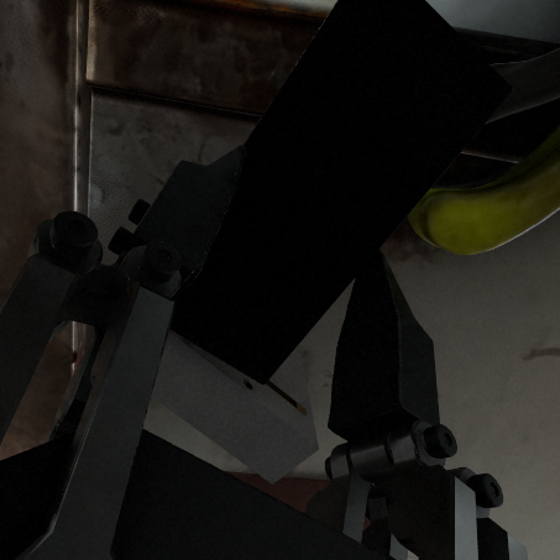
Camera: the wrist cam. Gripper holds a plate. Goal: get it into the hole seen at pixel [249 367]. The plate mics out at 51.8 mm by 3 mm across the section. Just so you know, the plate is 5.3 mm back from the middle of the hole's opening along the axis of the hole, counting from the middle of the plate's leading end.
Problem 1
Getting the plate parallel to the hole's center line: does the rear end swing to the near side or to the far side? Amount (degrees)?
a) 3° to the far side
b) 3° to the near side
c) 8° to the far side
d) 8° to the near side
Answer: b

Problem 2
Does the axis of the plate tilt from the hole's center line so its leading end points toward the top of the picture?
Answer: no

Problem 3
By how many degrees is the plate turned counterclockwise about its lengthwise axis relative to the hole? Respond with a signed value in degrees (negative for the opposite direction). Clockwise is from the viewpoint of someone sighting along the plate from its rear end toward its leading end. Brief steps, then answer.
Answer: Across its leading end, its midline runs from [136, 308] to [263, 384]
Matched to the hole, that would run from [138, 306] to [264, 387]
So it's rolled about 5° counterclockwise
Final answer: +5

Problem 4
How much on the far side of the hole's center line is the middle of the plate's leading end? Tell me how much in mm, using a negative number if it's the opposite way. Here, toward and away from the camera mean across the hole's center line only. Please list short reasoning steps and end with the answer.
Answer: Leading end at [202, 348], hole at [249, 367]
Gap along the axis ≈ 5.3 mm
Pushed straight in, it lands at [193, 357]
Its miss has a component of 32.7 px to the near side
Scale that way ≈ 1.13 px/mm
Offset = 32.7 / 1.13 = 28.9 mm
Final answer: -28.9

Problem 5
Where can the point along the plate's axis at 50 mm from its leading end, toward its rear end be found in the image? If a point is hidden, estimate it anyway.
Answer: [295, 224]

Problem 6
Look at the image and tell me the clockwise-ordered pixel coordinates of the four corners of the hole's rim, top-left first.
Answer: [199, 325], [296, 402], [297, 408], [197, 329]

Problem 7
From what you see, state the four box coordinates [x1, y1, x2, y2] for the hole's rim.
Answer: [197, 325, 297, 408]

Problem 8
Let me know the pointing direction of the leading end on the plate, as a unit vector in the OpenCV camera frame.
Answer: [-0.56, 0.76, 0.33]

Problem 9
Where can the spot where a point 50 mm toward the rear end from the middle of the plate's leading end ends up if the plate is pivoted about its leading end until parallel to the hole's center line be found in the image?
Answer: [309, 236]
